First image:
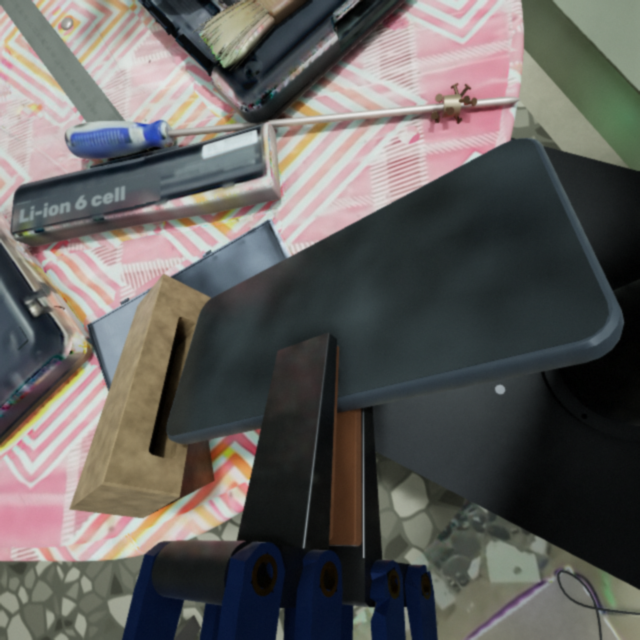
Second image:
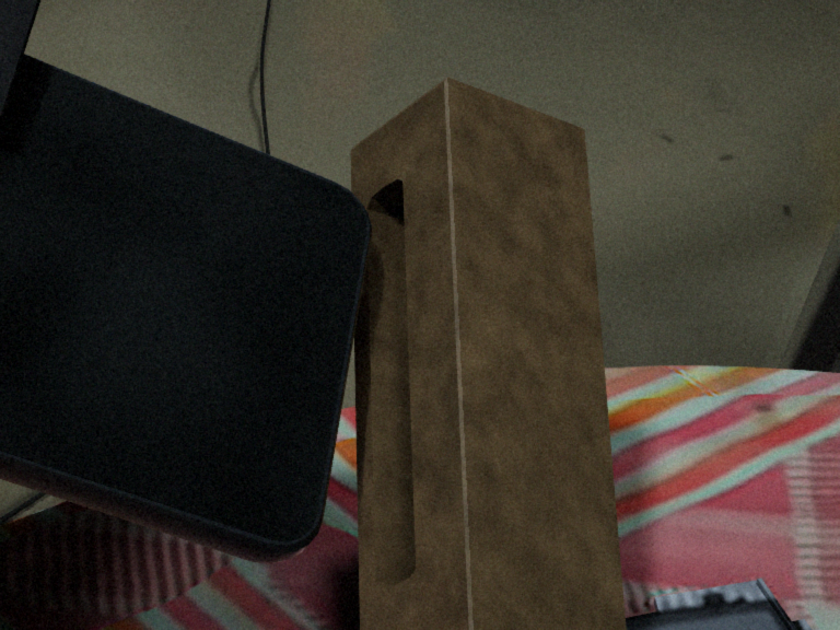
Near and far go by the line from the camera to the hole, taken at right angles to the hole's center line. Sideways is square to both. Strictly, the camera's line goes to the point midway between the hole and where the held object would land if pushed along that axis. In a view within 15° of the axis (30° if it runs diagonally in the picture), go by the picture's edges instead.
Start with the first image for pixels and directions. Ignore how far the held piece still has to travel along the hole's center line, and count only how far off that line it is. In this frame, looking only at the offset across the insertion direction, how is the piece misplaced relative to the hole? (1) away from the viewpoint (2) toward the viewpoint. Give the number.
1
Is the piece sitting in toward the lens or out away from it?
out
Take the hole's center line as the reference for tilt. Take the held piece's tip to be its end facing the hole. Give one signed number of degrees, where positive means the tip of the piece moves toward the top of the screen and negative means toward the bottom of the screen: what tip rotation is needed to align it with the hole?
-13
